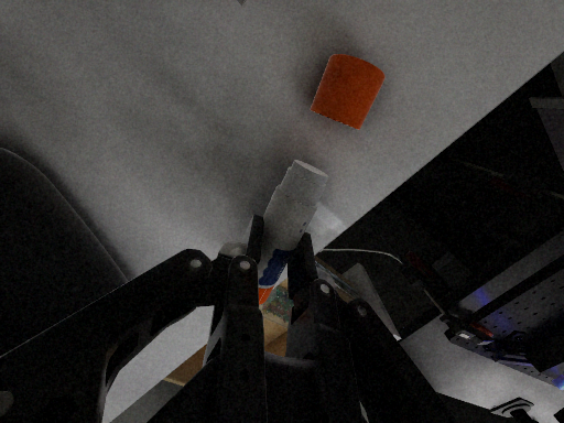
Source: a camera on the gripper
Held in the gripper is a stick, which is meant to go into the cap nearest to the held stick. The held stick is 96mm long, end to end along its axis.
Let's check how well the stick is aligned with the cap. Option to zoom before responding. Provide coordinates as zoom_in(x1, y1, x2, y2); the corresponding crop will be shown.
zoom_in(240, 50, 500, 310)
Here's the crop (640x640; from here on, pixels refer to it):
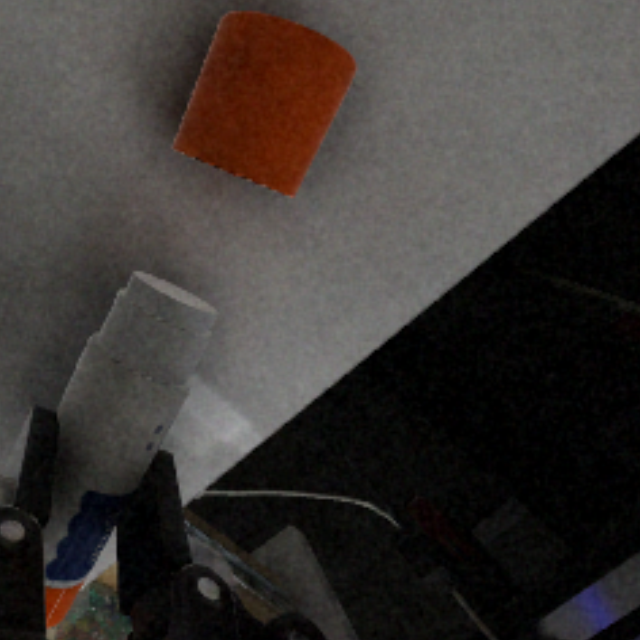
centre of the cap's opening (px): (232, 173)
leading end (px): (176, 292)
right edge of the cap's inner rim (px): (287, 195)
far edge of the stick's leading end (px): (178, 287)
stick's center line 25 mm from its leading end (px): (128, 386)
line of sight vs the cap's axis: 90 degrees
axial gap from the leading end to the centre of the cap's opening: 26 mm
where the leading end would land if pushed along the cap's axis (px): (228, 171)
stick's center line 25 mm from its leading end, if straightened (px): (135, 385)
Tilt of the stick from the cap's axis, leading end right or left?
right
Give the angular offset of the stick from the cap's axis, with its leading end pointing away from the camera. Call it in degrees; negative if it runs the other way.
5
